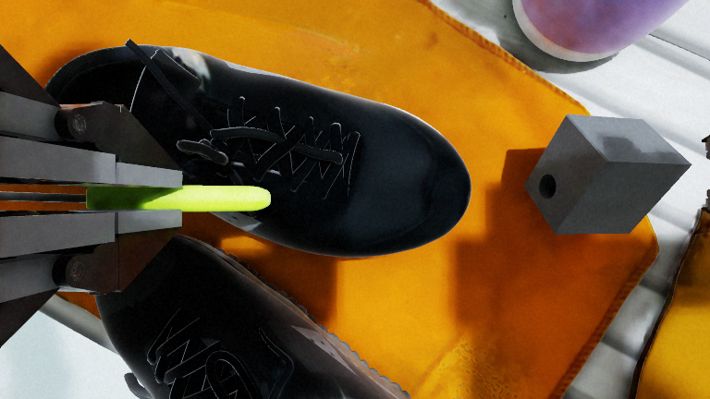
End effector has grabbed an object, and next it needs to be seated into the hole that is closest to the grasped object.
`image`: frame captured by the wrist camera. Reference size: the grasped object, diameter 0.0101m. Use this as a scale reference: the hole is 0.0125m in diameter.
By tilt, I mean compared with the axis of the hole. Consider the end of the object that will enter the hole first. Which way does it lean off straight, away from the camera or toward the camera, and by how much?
Away from the camera, 17°

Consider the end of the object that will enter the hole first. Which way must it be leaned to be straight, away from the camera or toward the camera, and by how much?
Toward the camera, 17°

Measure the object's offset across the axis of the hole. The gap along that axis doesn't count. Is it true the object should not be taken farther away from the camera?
No

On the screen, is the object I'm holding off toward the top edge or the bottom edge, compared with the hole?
bottom

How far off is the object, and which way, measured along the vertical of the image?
7.5 mm toward the bottom
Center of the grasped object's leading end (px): (268, 198)
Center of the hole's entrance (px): (547, 186)
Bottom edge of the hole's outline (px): (547, 199)
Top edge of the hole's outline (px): (547, 173)
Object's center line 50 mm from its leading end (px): (133, 197)
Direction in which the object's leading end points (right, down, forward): [0.85, 0.01, 0.53]
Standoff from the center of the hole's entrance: 136.0 mm
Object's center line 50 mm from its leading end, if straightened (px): (136, 197)
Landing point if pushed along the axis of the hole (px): (551, 202)
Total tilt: 17°
